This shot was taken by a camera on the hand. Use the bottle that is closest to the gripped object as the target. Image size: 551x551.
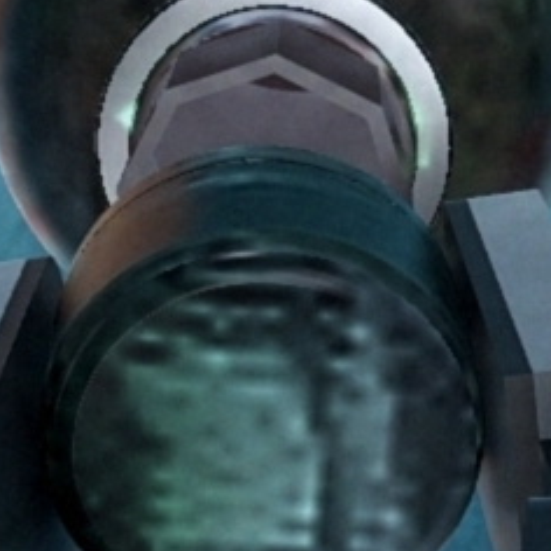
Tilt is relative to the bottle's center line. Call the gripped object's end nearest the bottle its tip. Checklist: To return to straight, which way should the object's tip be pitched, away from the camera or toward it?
The tip should be pitched 4° away from the camera.
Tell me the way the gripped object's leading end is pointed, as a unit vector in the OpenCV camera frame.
[0.03, -0.43, 0.90]
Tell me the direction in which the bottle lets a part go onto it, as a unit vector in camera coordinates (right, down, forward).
[0.08, -0.35, 0.93]
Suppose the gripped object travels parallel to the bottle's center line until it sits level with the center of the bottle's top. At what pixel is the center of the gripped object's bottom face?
(267, 258)
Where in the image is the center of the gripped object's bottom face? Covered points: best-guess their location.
(258, 333)
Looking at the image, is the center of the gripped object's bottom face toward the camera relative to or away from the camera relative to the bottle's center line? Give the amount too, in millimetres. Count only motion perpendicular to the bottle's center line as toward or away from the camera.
Away, 4.6 mm
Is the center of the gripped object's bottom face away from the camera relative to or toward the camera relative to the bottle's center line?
Away
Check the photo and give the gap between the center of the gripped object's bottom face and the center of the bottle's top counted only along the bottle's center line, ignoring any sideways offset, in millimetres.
17.9 mm
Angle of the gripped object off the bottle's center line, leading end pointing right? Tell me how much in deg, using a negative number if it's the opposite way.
-3
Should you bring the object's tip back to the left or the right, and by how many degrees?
The right, 3°
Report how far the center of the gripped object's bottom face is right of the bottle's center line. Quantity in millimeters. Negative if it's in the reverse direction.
0.9
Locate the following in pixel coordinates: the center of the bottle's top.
(263, 202)
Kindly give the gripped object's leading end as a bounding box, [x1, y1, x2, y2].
[60, 143, 459, 506]
